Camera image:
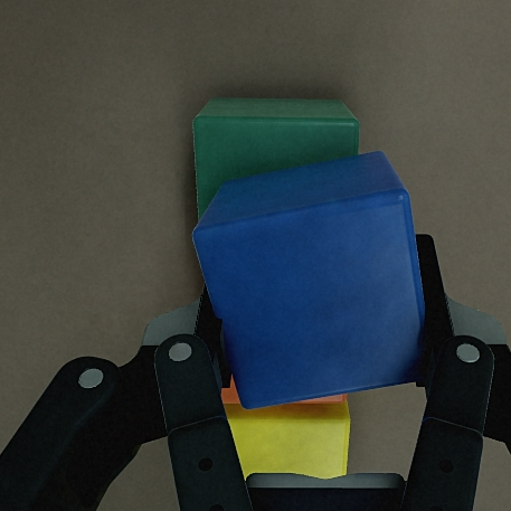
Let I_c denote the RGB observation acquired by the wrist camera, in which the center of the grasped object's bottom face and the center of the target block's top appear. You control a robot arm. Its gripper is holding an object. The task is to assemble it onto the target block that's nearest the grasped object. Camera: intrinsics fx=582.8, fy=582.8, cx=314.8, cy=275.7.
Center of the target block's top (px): x=277, y=200
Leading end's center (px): x=317, y=241
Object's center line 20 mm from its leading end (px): x=318, y=264
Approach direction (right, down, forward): [-0.06, -0.40, 0.91]
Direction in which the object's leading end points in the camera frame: [0.00, -0.38, 0.92]
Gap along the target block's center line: 4.0 mm
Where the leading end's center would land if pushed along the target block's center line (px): x=316, y=237
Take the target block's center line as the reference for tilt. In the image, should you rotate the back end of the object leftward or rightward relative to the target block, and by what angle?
Rightward, 3°
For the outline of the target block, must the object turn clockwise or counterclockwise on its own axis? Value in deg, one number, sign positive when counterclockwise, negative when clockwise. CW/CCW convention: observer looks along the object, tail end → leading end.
-12
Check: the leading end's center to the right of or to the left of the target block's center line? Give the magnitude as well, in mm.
11.1 mm right
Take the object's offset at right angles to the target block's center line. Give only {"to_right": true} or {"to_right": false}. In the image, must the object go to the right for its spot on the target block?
{"to_right": false}
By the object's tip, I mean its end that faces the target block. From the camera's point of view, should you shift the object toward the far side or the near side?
The near side
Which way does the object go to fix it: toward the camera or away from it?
Toward the camera, 13.6 mm.
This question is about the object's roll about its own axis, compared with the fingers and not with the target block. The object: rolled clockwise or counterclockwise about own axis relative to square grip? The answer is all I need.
Counterclockwise
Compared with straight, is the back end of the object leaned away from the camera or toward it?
Toward the camera
